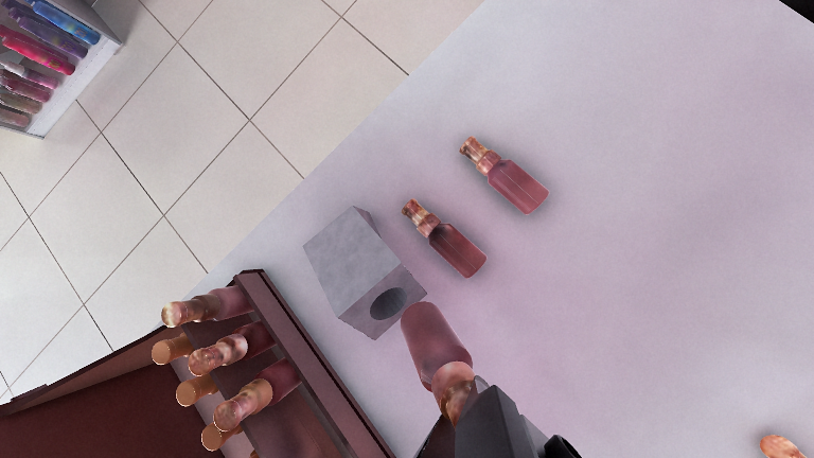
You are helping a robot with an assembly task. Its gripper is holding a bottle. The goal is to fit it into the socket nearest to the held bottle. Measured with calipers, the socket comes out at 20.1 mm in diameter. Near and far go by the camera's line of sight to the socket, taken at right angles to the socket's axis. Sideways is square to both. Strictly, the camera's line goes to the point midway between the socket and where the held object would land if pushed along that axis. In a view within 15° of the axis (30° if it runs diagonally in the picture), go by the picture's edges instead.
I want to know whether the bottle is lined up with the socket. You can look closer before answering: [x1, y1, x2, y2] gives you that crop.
[290, 210, 510, 430]
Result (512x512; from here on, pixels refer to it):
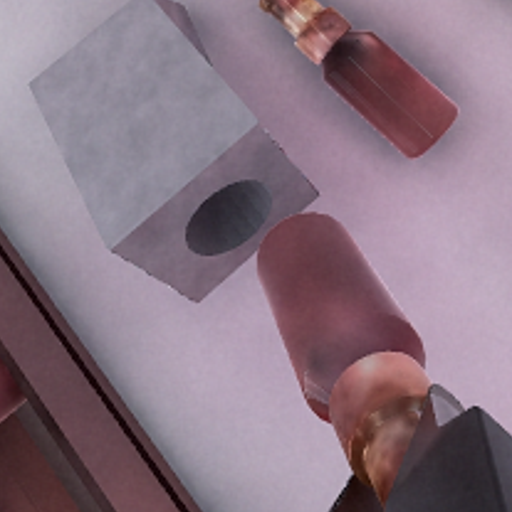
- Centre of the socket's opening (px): [230, 218]
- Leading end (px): [302, 252]
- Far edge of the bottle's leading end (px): [323, 287]
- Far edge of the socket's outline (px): [247, 240]
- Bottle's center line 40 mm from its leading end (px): [387, 416]
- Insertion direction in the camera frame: [-0.52, -0.50, 0.70]
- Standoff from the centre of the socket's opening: 0.016 m
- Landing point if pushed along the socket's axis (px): [259, 196]
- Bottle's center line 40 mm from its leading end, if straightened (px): [452, 448]
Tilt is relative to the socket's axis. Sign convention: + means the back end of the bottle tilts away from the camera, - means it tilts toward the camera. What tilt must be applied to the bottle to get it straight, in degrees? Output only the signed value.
+25.3
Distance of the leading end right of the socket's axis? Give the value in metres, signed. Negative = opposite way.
0.007
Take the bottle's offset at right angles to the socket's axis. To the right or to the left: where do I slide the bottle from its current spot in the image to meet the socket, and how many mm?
To the left, 7 mm
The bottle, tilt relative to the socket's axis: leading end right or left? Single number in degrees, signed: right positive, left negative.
6.8
